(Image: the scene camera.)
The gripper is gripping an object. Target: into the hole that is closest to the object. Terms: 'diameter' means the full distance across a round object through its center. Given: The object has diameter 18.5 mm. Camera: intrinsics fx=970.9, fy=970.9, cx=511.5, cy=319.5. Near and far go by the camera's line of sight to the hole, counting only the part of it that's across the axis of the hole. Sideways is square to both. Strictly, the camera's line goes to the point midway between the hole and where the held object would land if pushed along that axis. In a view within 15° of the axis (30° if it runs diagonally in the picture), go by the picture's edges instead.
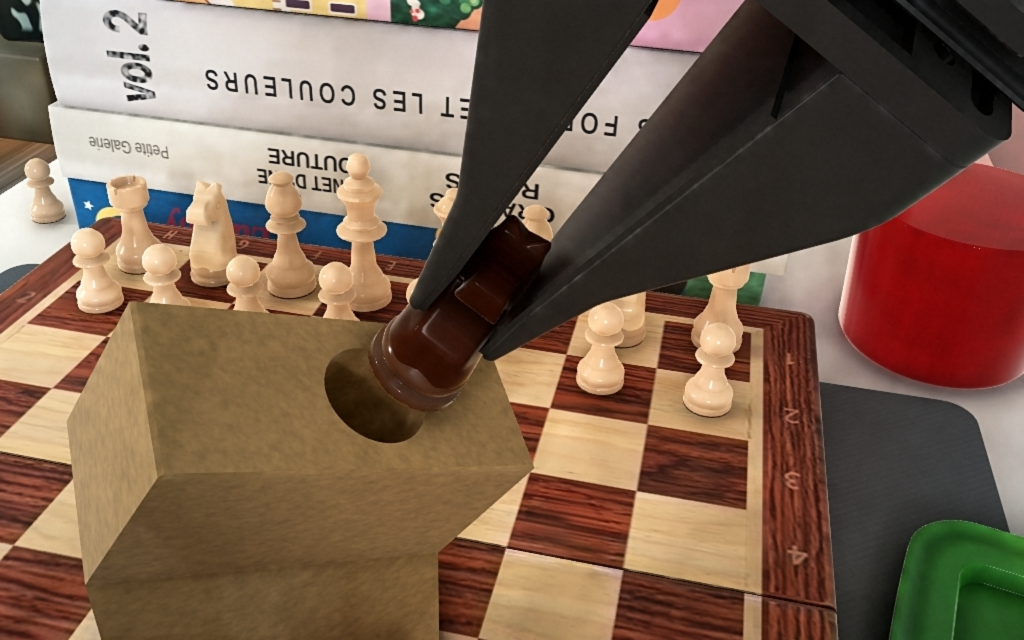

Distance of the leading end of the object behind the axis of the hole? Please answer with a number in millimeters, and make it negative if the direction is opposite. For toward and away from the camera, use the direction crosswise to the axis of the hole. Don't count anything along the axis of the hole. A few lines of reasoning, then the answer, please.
Leading end at (413, 369), hole at (376, 394)
Gap along the axis ≈ 2.5 mm
Pushed straight in, it lands at (406, 377)
Its miss has a component of 32.9 px away from the viewer
Scale that way ≈ 3.9 px/mm
Offset = 32.9 / 3.9 = 8.4 mm
=> 8.4

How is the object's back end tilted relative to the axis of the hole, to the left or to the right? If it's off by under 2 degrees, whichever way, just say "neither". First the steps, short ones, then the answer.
Leading end at (413, 369)
30 mm back along its center line: (501, 268)
If it were straight, that would be at (502, 268)
The difference has a component of 0.1 px to the right
At about 6.1 px/mm, that's 0.1 / 6.1 = 0.0 mm
Its back end leans asin(0.0 / 30) = 0° that way
=> neither

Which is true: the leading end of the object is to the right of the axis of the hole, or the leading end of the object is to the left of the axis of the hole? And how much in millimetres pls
Right, 2.1 mm
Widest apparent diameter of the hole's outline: 112 px
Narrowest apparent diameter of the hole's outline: 80 px
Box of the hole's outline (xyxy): [324, 348, 424, 443]
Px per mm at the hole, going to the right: 5.7
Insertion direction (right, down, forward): [-0.55, 0.58, 0.60]
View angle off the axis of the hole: 45 degrees
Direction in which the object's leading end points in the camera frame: [-0.55, 0.58, 0.60]
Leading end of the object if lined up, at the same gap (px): (382, 386)
